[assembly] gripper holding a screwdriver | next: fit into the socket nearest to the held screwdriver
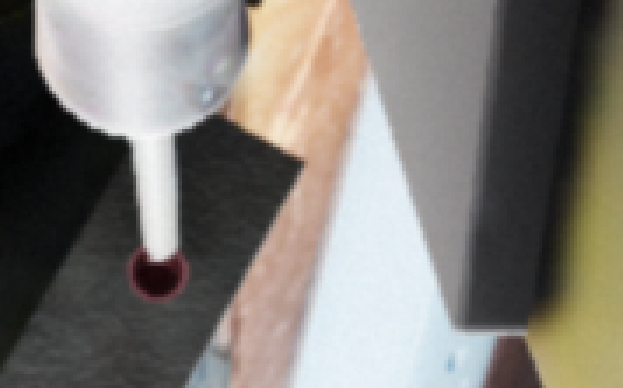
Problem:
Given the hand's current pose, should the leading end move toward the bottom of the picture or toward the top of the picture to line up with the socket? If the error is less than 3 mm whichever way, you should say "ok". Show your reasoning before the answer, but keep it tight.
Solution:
Leading end at [162, 255], socket at [157, 271]
Gap along the axis ≈ 2.5 mm
Pushed straight in, it lands at [161, 258]
Its miss has a component of 13.6 px toward the top of the picture
Scale that way ≈ 6.27 px/mm
Offset = 13.6 / 6.27 = 2.2 mm
So: ok
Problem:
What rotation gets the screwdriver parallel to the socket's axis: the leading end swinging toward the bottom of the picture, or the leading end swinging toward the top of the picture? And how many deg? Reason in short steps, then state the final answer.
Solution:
Leading end at [162, 255]
50 mm back along its center line: [157, 142]
If it were straight, that would be at [182, 192]
The difference has a component of 51.0 px toward the top of the picture
At about 7.75 px/mm, that's 51.0 / 7.75 = 6.6 mm
Its rear end leans asin(6.6 / 50) = 8° that way, so its leading end points toward the bottom of the picture
So: 8° up
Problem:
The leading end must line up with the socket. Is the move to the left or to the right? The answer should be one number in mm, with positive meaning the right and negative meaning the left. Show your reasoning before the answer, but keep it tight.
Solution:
Leading end at [162, 255], socket at [157, 271]
Gap along the axis ≈ 2.5 mm
Pushed straight in, it lands at [161, 258]
Its miss has a component of 4.0 px to the right
Scale that way ≈ 6.24 px/mm
Offset = 4.0 / 6.24 = 0.6 mm
So: -0.6
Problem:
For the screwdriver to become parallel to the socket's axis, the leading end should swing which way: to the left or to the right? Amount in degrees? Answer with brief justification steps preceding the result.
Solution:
Leading end at [162, 255]
50 mm back along its center line: [157, 142]
If it were straight, that would be at [182, 192]
The difference has a component of 23.3 px to the left
At about 7.89 px/mm, that's 23.3 / 7.89 = 3.0 mm
Its rear end leans asin(3.0 / 50) = 3° that way, so its leading end points to the right
So: 3° left
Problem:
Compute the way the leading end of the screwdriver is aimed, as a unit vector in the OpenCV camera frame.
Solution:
[0.04, 0.45, 0.89]
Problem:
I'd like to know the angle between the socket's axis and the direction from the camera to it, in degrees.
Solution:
9
